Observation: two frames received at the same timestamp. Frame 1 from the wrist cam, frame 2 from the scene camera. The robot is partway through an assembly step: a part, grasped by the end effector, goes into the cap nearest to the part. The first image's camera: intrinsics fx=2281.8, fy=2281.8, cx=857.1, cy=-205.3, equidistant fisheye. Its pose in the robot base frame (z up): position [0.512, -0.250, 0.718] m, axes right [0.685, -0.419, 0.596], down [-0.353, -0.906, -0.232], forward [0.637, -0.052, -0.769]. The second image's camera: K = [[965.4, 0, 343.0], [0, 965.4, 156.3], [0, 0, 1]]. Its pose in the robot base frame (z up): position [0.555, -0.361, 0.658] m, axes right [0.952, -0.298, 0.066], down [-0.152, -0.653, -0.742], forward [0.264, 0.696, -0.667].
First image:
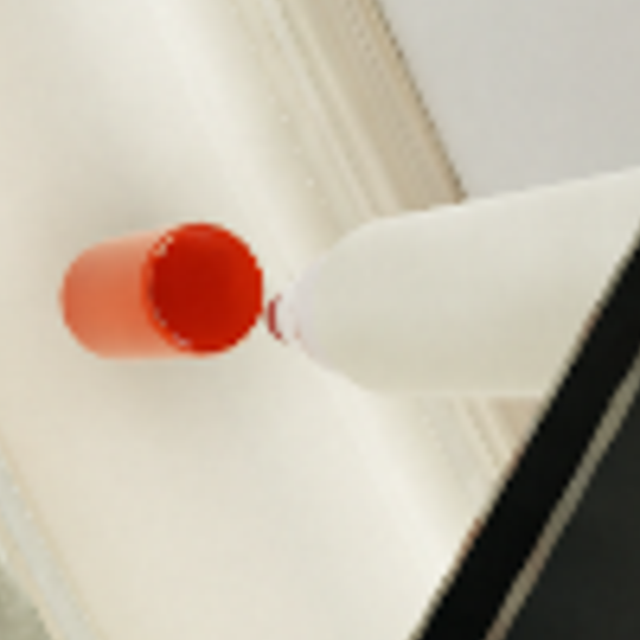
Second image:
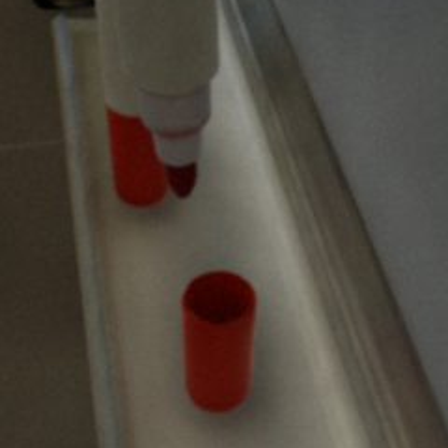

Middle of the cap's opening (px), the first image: [204, 288]
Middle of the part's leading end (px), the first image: [274, 318]
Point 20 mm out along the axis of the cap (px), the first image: [303, 276]
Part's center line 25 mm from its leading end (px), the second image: [168, 30]
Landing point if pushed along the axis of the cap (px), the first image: [165, 327]

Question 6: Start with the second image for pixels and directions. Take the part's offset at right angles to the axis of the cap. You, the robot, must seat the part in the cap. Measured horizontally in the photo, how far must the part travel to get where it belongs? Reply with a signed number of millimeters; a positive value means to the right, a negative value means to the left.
+4.1 mm

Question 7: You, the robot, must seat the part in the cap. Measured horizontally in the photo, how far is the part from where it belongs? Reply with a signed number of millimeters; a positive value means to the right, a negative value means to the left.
-4.1 mm
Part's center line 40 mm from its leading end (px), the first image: [544, 293]

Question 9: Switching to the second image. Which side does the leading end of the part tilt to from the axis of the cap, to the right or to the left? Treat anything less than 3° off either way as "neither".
neither

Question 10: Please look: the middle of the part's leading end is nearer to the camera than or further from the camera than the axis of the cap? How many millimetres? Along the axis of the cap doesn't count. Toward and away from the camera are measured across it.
Nearer, 1.9 mm

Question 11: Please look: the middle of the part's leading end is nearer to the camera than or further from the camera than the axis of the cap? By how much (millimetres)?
Nearer, 1.9 mm
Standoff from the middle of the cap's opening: 22.6 mm
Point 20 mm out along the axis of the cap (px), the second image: [216, 198]

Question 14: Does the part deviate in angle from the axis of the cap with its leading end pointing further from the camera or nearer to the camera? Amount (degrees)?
0°
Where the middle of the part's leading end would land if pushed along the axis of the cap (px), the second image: [190, 309]
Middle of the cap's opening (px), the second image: [219, 297]
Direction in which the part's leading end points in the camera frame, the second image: [-0.04, 0.74, 0.67]
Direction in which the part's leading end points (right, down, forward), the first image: [-0.58, 0.23, 0.78]
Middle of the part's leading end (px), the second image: [183, 195]
